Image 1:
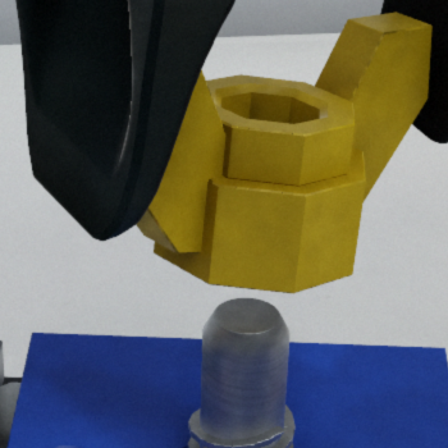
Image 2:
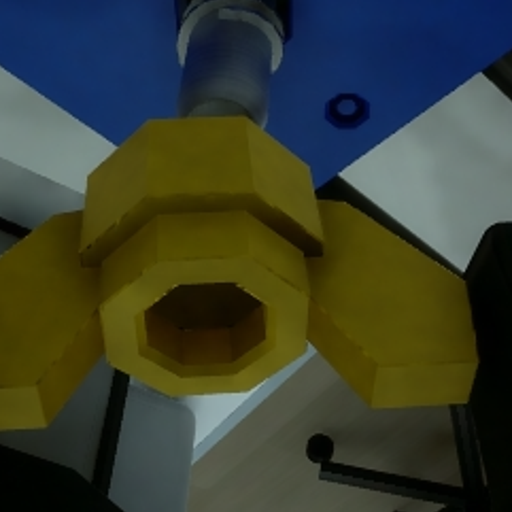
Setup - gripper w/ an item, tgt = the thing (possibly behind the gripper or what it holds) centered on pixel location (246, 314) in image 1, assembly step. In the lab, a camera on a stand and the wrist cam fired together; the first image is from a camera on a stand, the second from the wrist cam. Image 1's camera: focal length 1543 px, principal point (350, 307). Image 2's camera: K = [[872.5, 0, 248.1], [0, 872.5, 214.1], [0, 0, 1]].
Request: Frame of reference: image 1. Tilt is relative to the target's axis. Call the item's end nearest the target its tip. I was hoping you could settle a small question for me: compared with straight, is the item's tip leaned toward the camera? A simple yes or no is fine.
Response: Yes
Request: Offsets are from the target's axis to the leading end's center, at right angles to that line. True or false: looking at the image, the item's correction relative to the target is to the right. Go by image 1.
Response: False
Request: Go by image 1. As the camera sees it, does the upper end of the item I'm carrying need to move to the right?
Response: No
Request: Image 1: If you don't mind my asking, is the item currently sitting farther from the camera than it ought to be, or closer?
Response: closer
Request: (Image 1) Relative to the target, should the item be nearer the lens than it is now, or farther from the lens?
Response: Farther
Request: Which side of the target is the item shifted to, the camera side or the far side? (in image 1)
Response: The camera side, 3.5 mm.
